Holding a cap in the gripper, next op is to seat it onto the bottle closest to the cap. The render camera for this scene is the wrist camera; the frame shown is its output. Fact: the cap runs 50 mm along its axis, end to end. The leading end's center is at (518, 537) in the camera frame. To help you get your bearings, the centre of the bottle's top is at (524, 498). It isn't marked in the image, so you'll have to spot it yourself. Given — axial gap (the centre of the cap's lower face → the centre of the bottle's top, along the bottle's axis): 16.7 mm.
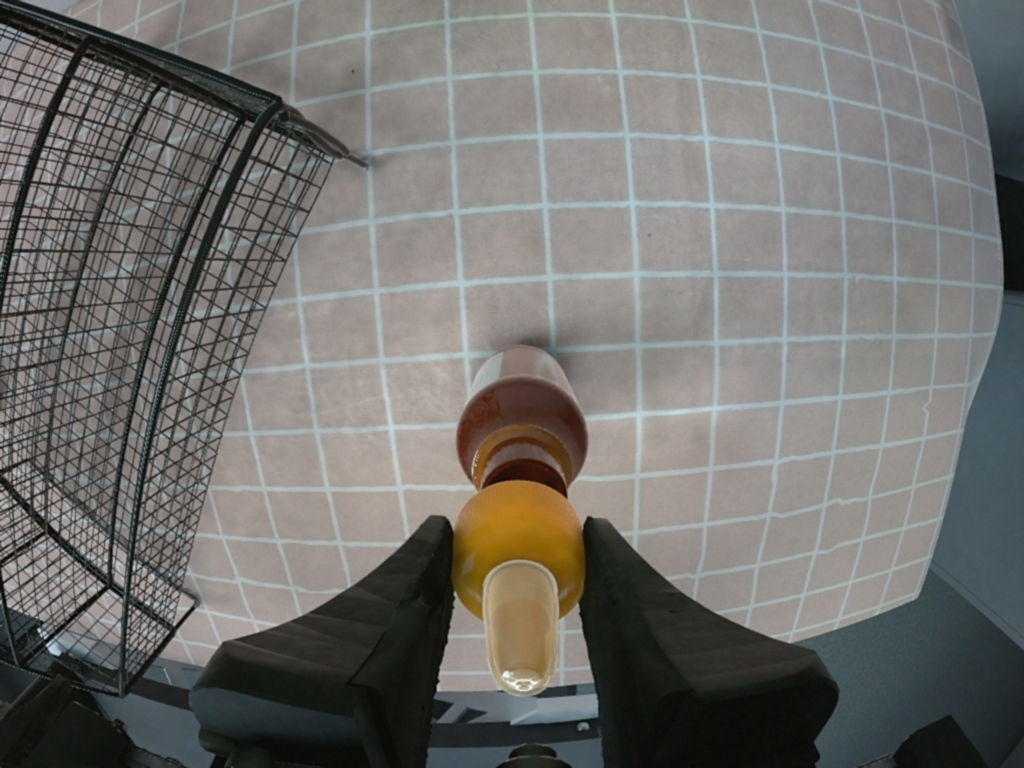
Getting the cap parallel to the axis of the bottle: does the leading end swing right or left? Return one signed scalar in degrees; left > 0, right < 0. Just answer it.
0
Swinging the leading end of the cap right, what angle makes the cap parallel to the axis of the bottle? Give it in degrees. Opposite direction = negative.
0
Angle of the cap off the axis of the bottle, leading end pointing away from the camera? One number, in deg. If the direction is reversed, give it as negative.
1
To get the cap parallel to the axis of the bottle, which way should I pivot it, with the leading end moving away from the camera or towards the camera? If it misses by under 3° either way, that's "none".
none
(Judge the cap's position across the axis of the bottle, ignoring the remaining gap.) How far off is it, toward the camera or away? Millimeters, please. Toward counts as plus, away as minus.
-3 mm
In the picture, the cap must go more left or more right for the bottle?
More right
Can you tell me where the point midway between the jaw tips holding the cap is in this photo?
(518, 548)
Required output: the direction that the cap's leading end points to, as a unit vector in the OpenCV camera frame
[0.01, -0.21, 0.98]
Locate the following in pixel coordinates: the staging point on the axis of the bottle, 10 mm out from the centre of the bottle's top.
(524, 515)
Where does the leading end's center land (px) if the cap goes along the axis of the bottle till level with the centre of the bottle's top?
(517, 507)
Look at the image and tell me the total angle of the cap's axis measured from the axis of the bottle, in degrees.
1°
